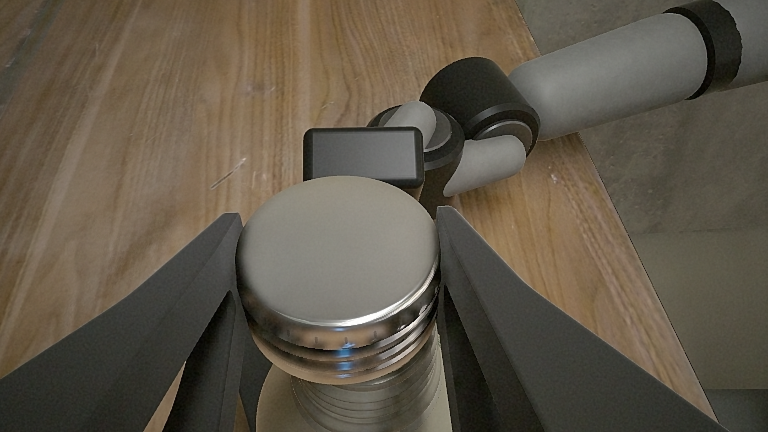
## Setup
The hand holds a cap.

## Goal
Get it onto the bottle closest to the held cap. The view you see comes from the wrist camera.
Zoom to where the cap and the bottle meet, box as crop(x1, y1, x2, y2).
crop(170, 142, 460, 432)
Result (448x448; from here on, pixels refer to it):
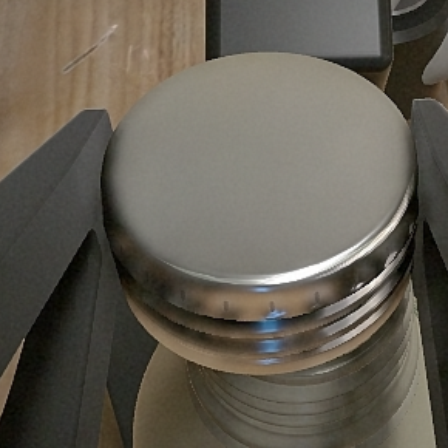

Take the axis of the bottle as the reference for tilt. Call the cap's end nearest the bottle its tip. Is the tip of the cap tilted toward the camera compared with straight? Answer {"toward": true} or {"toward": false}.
{"toward": true}

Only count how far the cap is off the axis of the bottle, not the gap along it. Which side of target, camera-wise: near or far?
Near.

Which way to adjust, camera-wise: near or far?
Far.

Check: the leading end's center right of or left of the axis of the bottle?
left

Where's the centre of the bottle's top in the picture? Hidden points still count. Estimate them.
(299, 272)

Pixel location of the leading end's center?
(267, 239)

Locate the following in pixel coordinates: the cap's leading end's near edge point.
(274, 374)

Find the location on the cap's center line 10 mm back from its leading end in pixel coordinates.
(263, 190)

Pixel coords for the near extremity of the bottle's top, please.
(307, 378)

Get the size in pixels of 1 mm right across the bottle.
6.8

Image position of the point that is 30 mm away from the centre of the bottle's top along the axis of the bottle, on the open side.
(293, 142)

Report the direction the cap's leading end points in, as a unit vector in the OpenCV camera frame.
[0.00, 0.70, 0.71]

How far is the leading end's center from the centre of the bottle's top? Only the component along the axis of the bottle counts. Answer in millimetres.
16.2 mm

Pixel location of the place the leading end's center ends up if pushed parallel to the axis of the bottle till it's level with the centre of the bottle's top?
(273, 301)

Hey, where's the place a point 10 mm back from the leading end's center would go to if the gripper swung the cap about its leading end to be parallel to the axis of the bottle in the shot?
(263, 194)
